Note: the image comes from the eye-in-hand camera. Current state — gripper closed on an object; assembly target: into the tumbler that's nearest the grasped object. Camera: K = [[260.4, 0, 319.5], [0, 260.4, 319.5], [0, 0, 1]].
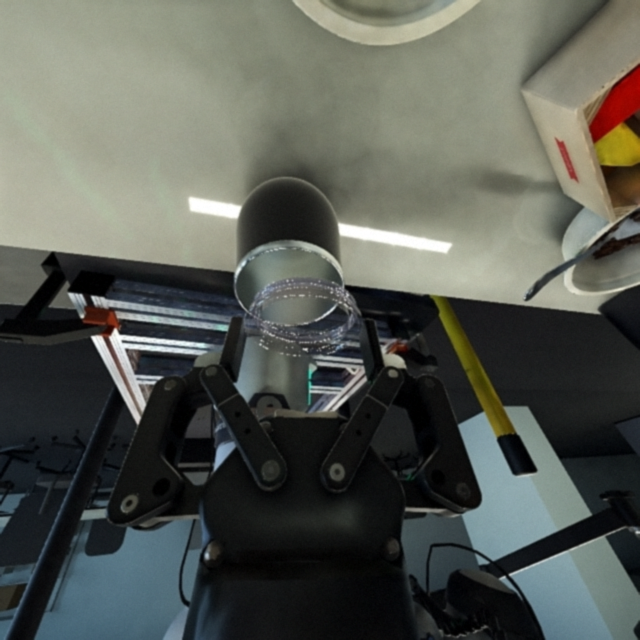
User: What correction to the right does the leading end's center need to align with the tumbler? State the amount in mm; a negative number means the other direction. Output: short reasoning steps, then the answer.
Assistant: Leading end at [304, 310], tumbler at [290, 292]
Gap along the axis ≈ 13.6 mm
Pushed straight in, it lands at [303, 296]
Its miss has a component of 13.1 px to the right
Scale that way ≈ 1.38 px/mm
Offset = 13.1 / 1.38 = 9.5 mm
Final answer: -9.5
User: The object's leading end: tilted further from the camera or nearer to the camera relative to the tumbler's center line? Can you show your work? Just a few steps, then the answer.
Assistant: If it were straight, the object would be seen about 49° from end-on
It's seen about 54° from end-on
Its rear end leans 54 - 49 = 5° further from the camera, so its leading end points nearer to the camera
Final answer: Nearer
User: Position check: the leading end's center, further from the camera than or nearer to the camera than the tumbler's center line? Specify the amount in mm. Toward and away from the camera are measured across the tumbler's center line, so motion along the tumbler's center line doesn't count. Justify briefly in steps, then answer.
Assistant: Leading end at [304, 310], tumbler at [290, 292]
Gap along the axis ≈ 13.6 mm
Pushed straight in, it lands at [303, 296]
Its miss has a component of 3.7 px further from the camera
Scale that way ≈ 0.97 px/mm
Offset = 3.7 / 0.97 = 3.8 mm
Final answer: 3.8 mm further
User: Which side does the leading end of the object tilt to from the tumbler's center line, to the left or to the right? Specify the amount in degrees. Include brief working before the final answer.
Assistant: Leading end at [304, 310]
10 mm back along its center line: [304, 322]
If it were straight, that would be at [305, 321]
The difference has a component of 1.1 px to the left
At about 1.48 px/mm, that's 1.1 / 1.48 = 0.7 mm
Its rear end leans asin(0.7 / 10) = 4° that way, so its leading end points to the right
Final answer: 4° right
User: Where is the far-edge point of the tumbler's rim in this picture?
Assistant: [292, 324]
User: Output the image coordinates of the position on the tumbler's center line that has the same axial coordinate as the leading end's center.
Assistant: [290, 307]
